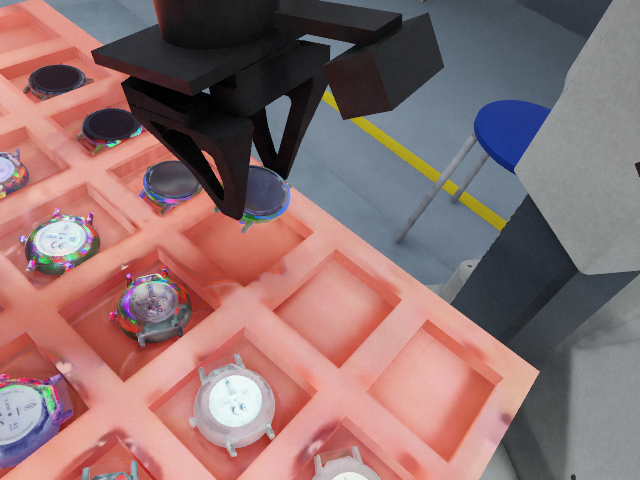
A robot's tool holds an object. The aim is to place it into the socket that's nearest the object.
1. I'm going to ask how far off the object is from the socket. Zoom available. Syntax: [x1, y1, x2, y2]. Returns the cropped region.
[100, 130, 340, 370]
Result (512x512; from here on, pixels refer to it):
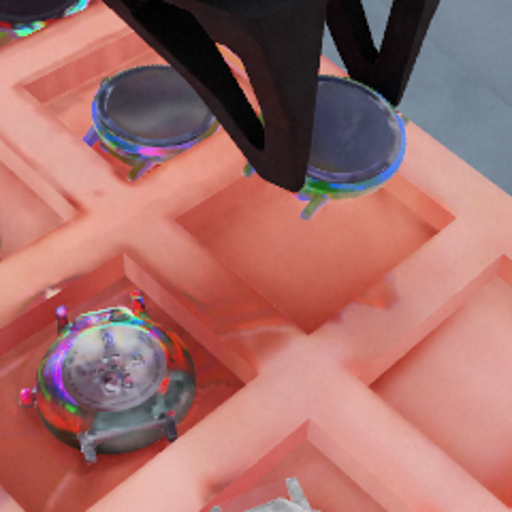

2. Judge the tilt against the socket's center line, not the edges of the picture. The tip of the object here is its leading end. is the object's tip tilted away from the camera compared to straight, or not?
yes

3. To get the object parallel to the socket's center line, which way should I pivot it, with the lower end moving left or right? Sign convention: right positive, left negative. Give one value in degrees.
5

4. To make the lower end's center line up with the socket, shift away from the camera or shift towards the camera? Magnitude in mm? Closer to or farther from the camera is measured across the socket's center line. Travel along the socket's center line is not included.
1 mm away

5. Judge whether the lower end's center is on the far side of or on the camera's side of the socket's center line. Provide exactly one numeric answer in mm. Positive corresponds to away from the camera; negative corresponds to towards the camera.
-1

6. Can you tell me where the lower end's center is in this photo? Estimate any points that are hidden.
[328, 151]

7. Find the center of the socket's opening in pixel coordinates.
[320, 219]

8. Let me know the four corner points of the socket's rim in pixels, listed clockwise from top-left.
[172, 220], [330, 120], [458, 218], [308, 337]

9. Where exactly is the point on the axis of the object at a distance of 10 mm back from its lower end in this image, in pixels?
[333, 129]

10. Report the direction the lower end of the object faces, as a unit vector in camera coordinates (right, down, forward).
[-0.27, 0.55, 0.79]

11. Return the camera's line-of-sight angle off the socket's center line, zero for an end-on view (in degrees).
40

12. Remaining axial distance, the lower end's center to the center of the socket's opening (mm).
32 mm

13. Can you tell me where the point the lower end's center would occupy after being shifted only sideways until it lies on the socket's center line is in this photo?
[327, 149]

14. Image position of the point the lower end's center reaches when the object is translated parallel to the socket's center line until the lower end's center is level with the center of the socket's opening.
[320, 221]

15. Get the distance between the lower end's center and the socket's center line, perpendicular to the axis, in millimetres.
1
